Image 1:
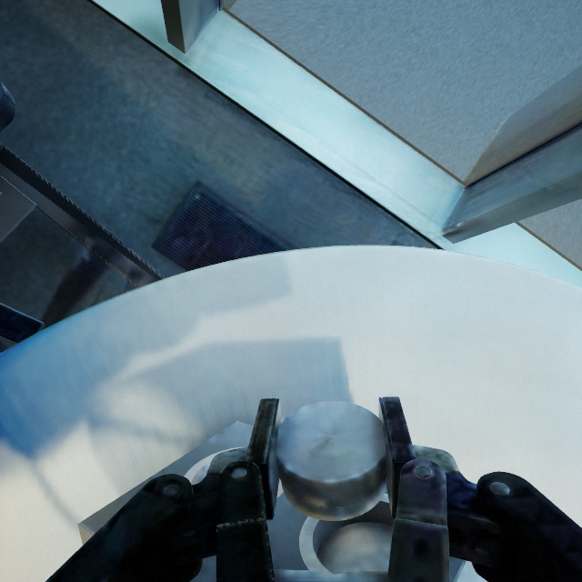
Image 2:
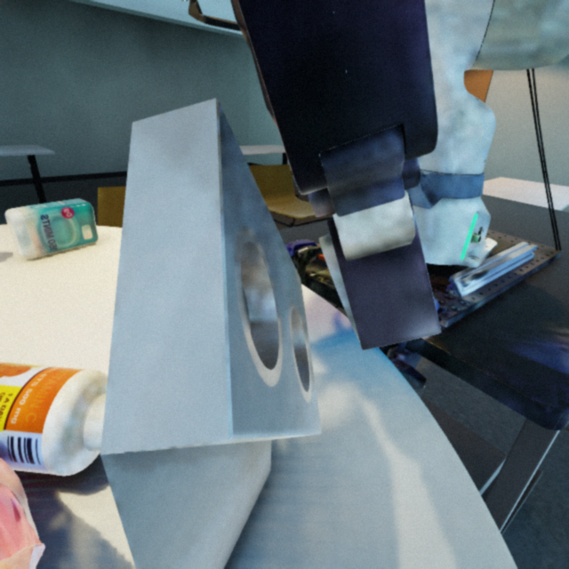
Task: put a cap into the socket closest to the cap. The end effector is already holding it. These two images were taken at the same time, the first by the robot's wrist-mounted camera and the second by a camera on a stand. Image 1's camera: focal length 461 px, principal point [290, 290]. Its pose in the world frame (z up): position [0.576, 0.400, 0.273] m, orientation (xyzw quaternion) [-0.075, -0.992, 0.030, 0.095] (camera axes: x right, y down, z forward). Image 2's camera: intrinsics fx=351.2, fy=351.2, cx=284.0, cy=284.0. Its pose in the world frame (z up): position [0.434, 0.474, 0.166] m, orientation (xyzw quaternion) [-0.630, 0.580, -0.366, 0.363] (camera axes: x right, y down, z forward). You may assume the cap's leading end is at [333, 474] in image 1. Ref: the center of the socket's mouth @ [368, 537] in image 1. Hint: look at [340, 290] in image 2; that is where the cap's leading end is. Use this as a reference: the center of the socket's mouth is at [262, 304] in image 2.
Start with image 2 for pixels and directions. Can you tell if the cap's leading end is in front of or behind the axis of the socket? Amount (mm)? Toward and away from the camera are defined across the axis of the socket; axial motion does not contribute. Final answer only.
11 mm behind
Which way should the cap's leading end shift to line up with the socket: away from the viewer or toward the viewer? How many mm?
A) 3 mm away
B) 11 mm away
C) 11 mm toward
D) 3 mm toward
C
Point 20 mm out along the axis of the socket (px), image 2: [324, 293]
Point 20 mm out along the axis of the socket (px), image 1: [365, 489]
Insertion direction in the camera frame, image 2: [-0.97, 0.19, 0.16]
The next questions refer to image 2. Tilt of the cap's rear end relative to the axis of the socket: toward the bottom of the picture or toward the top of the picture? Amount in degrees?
11 degrees up
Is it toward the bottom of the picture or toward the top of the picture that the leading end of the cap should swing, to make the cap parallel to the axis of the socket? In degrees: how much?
11 degrees up
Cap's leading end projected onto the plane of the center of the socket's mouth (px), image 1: [338, 533]
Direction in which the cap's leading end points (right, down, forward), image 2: [-0.91, 0.37, 0.19]
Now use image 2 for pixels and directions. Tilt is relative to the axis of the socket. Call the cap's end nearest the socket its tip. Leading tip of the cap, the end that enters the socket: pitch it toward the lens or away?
Toward the lens
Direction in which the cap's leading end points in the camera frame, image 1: [0.11, 0.90, 0.41]
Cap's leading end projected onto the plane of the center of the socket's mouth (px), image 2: [269, 303]
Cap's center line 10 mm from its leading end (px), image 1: [331, 453]
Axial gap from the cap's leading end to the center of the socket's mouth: 25 mm
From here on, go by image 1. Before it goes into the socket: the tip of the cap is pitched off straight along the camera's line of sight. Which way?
Away from the lens
